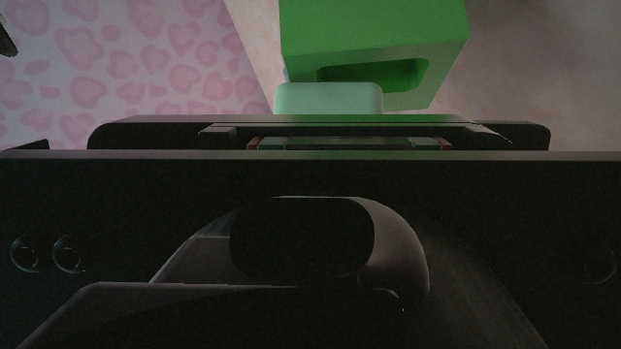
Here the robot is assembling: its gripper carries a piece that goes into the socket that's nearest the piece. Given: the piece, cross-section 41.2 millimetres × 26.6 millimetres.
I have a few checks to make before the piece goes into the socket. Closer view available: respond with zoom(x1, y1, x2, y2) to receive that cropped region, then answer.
zoom(180, 0, 510, 330)
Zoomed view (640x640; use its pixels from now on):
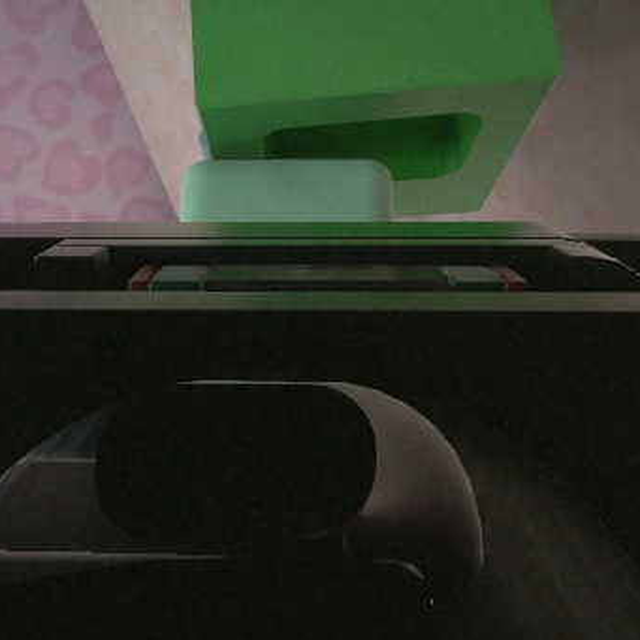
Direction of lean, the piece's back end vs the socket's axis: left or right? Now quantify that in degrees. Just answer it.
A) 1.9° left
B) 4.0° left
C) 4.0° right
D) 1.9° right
B
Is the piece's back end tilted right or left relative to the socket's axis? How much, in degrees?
4.0° left
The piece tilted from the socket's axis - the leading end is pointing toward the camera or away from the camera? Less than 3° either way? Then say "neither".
Away
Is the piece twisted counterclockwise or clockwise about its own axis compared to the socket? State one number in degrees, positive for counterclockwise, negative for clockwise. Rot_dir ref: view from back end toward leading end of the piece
-1.3
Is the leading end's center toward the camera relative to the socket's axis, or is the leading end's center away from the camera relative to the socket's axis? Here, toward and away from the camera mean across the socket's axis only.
Away
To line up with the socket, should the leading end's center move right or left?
Right
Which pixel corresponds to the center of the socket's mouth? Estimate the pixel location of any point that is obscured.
(366, 155)
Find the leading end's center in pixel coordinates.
(287, 189)
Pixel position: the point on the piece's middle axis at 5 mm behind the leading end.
(286, 210)
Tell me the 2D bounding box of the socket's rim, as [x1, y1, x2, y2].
[258, 110, 488, 192]
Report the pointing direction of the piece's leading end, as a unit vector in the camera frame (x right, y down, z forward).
[0.03, -0.94, 0.33]
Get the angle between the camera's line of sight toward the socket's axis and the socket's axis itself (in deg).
64.0
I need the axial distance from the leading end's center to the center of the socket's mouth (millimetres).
3.8
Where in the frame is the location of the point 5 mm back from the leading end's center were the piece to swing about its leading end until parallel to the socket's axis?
(288, 211)
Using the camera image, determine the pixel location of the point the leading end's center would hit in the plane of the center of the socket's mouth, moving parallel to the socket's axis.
(285, 172)
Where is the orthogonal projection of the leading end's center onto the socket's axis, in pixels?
(368, 172)
